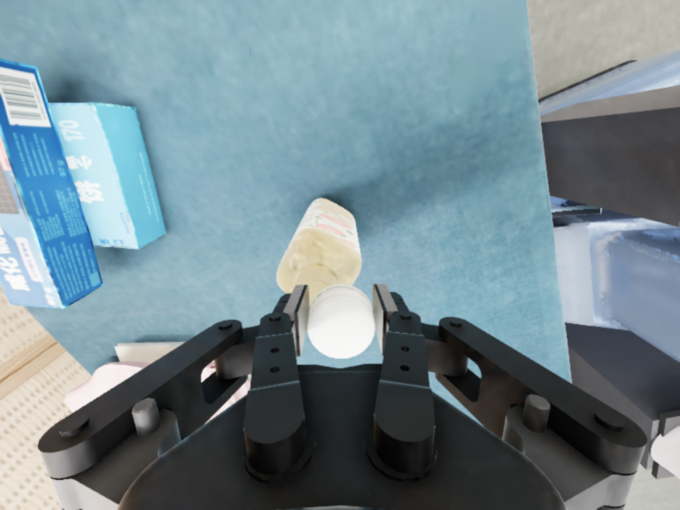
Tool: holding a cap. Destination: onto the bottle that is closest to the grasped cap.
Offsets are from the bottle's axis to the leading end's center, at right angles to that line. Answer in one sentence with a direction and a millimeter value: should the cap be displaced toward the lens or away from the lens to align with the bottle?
It should be displaced 2 mm away from the lens.
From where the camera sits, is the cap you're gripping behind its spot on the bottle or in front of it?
In front
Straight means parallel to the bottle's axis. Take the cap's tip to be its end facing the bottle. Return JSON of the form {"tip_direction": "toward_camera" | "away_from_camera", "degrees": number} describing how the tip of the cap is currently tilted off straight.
{"tip_direction": "away_from_camera", "degrees": 8}
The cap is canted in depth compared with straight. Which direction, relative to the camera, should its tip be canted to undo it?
Toward the camera
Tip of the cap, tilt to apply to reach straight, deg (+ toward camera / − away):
8°
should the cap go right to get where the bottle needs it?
no
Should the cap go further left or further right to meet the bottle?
left
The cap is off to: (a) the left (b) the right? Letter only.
b
